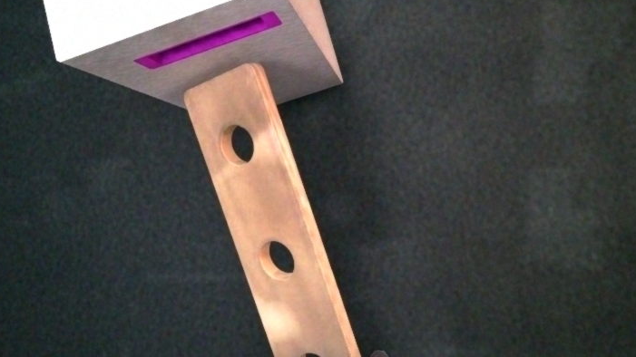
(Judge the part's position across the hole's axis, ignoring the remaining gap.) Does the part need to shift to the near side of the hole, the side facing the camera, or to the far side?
near
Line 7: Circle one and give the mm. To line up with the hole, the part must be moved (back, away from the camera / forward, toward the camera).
Forward, toward the camera, 20.1 mm
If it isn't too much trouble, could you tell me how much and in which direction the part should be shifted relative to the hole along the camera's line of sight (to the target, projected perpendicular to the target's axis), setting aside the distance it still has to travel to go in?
20.1 mm toward the camera
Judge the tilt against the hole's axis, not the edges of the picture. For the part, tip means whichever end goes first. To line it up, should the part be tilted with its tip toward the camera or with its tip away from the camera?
Tilt it 9° with its tip away from the camera.
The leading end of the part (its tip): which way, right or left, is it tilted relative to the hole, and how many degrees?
Left, 4°
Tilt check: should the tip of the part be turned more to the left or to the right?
right
